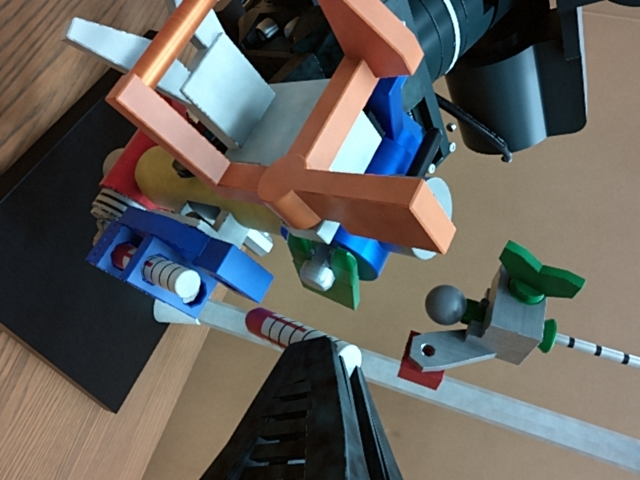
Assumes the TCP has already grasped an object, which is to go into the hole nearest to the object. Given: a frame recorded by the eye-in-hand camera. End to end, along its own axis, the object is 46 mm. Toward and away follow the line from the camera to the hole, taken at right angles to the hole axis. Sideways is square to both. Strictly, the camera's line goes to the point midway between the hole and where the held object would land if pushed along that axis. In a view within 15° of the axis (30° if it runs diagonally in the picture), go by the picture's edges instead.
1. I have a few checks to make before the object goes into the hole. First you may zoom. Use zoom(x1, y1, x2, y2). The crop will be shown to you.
zoom(140, 240, 350, 450)
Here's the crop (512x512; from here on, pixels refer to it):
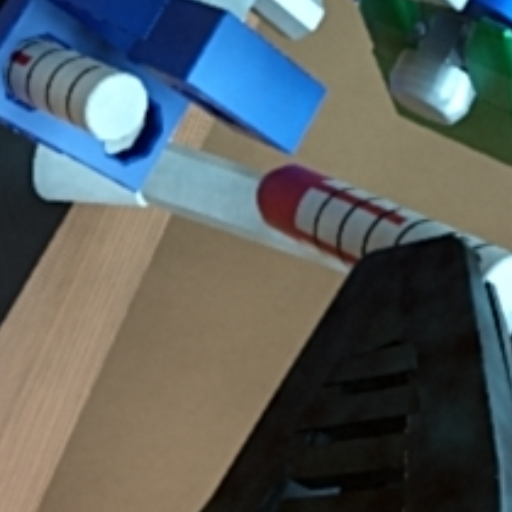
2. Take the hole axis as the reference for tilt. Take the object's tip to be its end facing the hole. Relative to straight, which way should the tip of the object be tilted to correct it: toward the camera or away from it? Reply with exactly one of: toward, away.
toward
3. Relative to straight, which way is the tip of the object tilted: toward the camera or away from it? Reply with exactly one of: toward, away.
away
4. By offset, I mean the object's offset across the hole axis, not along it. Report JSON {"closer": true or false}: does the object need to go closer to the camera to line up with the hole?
{"closer": false}
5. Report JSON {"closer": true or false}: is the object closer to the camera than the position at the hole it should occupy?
{"closer": true}
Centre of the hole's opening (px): (132, 129)
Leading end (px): (276, 192)
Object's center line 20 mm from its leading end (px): (363, 232)
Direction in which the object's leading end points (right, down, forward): [-0.63, -0.11, 0.77]
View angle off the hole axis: 39°
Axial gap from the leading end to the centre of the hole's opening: 34.7 mm
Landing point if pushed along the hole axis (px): (125, 124)
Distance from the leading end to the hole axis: 1.8 mm
